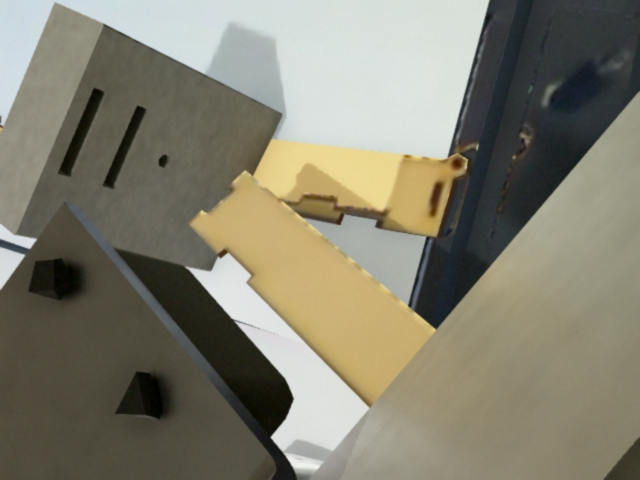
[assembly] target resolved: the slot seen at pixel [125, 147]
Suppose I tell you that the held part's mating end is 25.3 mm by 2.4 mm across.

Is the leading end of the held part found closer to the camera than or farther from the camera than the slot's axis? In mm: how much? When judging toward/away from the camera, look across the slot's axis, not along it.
farther, 19 mm

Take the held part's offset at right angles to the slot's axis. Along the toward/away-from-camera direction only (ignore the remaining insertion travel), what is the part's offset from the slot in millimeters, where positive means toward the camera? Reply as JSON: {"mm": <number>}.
{"mm": -19}

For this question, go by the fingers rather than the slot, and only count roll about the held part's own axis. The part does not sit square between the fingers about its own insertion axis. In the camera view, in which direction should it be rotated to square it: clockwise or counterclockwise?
Counterclockwise

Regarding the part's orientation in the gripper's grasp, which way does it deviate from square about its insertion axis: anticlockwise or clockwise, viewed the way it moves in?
Clockwise

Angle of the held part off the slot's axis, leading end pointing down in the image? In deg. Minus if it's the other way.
-9

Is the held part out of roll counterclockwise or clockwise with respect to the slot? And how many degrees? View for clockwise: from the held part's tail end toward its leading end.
clockwise, 23°

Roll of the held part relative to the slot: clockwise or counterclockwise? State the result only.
clockwise

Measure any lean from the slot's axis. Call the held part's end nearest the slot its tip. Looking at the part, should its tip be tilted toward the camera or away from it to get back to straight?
toward

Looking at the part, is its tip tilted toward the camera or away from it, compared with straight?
away
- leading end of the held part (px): (218,198)
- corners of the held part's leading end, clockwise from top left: (187,222), (244,169), (248,173), (191,226)
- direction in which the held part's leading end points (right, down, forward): [-0.59, -0.52, 0.62]
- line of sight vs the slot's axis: 39°
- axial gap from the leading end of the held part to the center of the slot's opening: 27 mm
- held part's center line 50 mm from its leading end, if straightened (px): (331,265)
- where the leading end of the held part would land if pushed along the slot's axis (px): (166,168)
